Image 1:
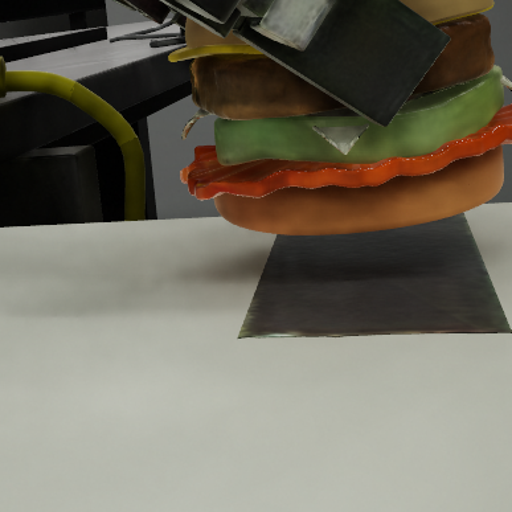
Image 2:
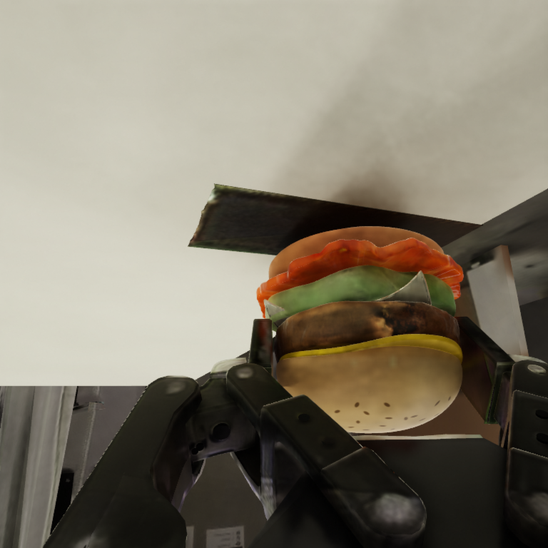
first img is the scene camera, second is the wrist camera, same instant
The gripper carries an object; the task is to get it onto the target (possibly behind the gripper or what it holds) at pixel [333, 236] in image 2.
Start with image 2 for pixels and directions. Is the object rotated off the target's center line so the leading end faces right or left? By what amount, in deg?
0.7 degrees right
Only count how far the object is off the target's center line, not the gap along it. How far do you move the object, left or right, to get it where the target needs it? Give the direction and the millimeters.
6.1 mm left
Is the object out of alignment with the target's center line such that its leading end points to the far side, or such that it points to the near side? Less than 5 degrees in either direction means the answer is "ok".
ok
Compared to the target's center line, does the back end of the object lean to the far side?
no
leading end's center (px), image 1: (353, 196)
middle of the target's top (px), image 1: (369, 256)
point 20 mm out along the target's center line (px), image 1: (367, 177)
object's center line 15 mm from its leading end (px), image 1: (348, 137)
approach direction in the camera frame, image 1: [0.12, 0.94, 0.30]
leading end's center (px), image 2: (351, 265)
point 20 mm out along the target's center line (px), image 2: (337, 280)
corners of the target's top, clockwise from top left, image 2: (214, 183), (483, 225), (407, 268), (187, 246)
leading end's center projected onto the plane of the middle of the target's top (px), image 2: (347, 234)
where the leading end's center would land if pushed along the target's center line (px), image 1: (355, 251)
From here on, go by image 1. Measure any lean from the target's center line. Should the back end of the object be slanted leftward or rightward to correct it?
It should be slanted rightward.
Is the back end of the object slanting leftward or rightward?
It slants leftward.
